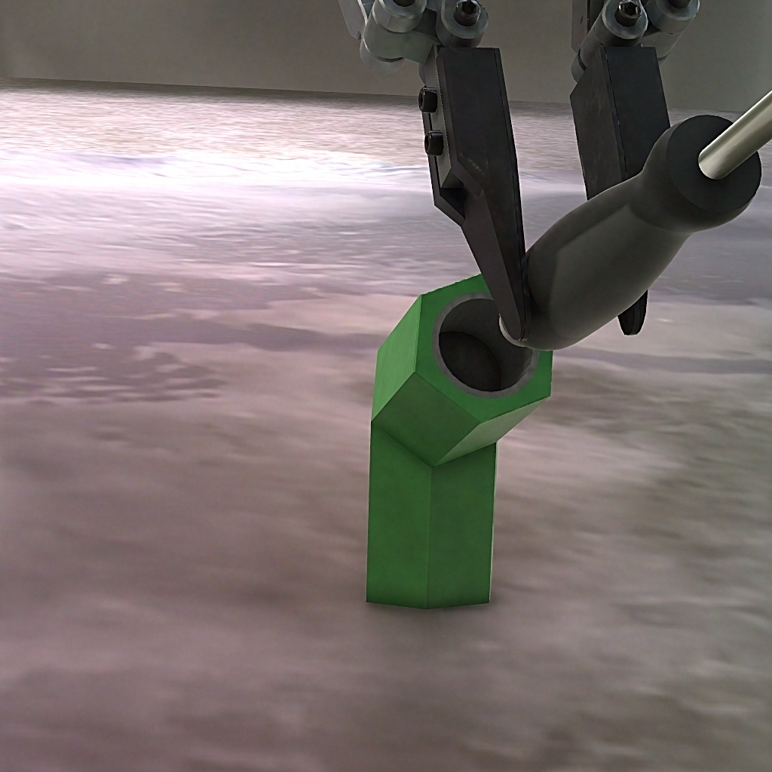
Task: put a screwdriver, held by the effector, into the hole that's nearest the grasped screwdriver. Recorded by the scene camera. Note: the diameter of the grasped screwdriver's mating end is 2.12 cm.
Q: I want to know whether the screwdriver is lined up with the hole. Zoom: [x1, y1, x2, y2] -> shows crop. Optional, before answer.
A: [370, 120, 670, 420]
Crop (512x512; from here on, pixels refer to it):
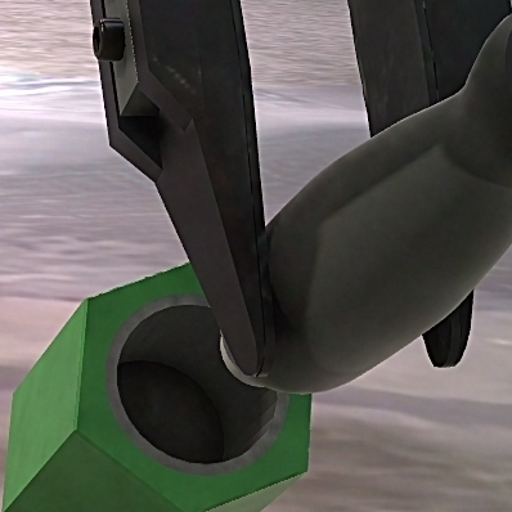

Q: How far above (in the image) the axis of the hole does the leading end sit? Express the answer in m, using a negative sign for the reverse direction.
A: 0.0000
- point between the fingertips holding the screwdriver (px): x=357, y=369

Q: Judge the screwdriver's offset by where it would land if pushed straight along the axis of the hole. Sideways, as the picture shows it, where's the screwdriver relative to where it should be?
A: Too far right

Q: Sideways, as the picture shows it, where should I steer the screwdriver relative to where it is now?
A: Further left
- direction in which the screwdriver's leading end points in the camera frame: [-0.25, 0.24, 0.94]
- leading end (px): x=257, y=349
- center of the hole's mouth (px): x=197, y=383

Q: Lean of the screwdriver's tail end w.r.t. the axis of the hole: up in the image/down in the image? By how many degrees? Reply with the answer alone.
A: down, 3°

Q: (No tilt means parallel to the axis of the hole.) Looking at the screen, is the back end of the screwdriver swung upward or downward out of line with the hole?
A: downward
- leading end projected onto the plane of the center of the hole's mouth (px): x=221, y=385
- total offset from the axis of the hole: 0.0034 m
